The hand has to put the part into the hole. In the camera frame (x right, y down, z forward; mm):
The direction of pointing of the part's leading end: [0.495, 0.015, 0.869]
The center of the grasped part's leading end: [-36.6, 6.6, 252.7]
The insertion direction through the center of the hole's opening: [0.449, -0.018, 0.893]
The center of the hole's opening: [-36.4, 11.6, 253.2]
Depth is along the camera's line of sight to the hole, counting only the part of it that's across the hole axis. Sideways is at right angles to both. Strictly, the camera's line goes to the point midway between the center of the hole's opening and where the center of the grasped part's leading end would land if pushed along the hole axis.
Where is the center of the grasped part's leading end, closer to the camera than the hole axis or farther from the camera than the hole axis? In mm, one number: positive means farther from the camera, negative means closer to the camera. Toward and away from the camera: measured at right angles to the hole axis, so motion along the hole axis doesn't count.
-0.5

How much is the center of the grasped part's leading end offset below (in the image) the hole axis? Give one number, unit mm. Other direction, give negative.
-5.0

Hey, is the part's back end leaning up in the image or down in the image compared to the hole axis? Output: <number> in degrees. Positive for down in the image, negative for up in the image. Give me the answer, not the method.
-2

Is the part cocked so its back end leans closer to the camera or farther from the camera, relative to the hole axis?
Farther
